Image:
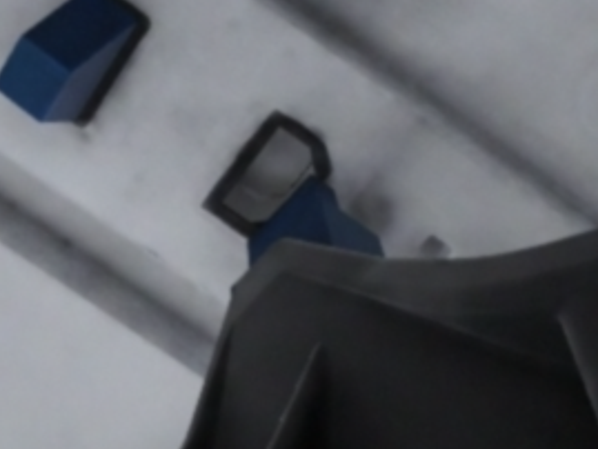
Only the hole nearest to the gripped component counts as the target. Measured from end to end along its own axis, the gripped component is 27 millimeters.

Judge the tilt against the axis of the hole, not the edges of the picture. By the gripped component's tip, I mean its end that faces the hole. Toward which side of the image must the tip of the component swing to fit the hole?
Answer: Right
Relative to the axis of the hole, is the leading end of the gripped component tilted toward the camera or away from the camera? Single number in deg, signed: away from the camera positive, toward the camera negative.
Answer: -1
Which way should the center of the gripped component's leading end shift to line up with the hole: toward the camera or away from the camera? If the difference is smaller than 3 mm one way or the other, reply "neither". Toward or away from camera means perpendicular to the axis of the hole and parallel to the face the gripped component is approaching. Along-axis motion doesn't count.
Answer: Toward
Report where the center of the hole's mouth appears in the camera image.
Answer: [272, 182]
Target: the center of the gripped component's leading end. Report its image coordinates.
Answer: [296, 220]
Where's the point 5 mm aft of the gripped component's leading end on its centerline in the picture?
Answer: [299, 238]
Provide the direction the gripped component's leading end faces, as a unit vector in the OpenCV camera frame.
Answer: [-0.07, -0.36, 0.93]
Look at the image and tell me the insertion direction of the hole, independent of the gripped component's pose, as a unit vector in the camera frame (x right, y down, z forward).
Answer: [0.15, -0.30, 0.94]
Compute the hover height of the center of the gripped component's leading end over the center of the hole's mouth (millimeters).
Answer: 1.6 mm
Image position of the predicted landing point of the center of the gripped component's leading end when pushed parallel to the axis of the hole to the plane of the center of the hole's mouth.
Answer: [297, 215]
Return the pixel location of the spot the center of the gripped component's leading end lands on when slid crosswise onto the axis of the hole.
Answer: [271, 186]
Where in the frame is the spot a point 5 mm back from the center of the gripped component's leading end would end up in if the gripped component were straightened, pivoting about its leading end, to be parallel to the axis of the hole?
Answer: [292, 236]
